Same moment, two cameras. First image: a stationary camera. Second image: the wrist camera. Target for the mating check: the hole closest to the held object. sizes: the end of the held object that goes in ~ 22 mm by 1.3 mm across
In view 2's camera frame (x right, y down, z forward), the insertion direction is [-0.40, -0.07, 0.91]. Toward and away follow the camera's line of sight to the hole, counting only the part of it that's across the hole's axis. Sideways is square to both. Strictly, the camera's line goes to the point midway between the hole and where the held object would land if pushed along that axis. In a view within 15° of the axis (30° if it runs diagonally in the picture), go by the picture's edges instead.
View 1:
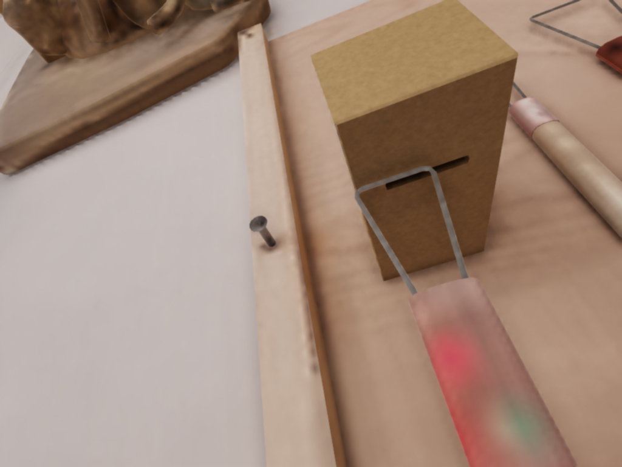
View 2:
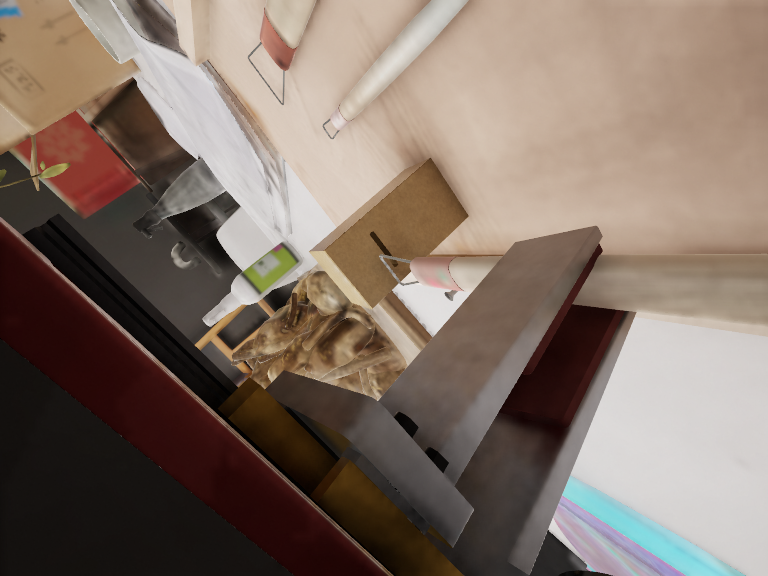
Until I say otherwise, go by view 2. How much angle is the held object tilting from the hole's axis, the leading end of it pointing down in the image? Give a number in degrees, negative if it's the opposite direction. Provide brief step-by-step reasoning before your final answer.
Leading end at [389, 270]
50 mm back along its center line: [439, 273]
If it were straight, that would be at [438, 273]
The difference has a component of 0.9 px up in the image
At about 2.34 px/mm, that's 0.9 / 2.34 = 0.4 mm
Its tail end leans asin(0.4 / 50) = 0° that way
So: 0
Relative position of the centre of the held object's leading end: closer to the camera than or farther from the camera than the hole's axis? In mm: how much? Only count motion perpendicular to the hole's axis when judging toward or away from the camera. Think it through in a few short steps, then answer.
View 2: leading end at [389, 270], hole at [384, 249]
View 1: leading end at [391, 177], hole at [426, 173]
Let g be the gap along the axis, d the offset away from view 2's camera, and s the offset downward in view 2
s ≈ 11.1 mm
In view 2 it looks 2.6 mm out along the axis: 0.4 g + 0.91 d - 0.06 s = 2.6
In view 1 it looks -3.6 mm out along the axis: 0.76 g + 0.35 d - 0.54 s = -3.6
Solving: g = 1.9 mm, d = 2.8 mm
So: 2.8 mm farther
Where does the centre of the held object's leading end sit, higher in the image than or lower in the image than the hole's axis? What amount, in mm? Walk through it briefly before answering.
Leading end at [389, 270], hole at [384, 249]
Gap along the axis ≈ 1.9 mm
Pushed straight in, it lands at [388, 270]
Its miss has a component of 20.4 px down in the image
Scale that way ≈ 1.84 px/mm
Offset = 20.4 / 1.84 = 11.1 mm
So: 11.1 mm lower
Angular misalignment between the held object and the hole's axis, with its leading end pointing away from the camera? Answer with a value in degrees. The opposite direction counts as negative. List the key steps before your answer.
If it were straight, the held object would be seen about 24° from end-on
It's seen about 25° from end-on
Its tail end leans 25 - 24 = 1° farther from the camera, so its leading end points closer to the camera
So: -1
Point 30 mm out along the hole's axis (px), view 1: [475, 261]
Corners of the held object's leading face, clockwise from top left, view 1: [354, 188], [428, 162], [428, 166], [354, 190]
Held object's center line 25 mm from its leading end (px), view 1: [424, 253]
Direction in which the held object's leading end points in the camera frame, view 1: [-0.17, -0.78, 0.60]
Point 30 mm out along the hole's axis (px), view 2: [409, 248]
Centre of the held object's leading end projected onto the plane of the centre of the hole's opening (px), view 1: [388, 172]
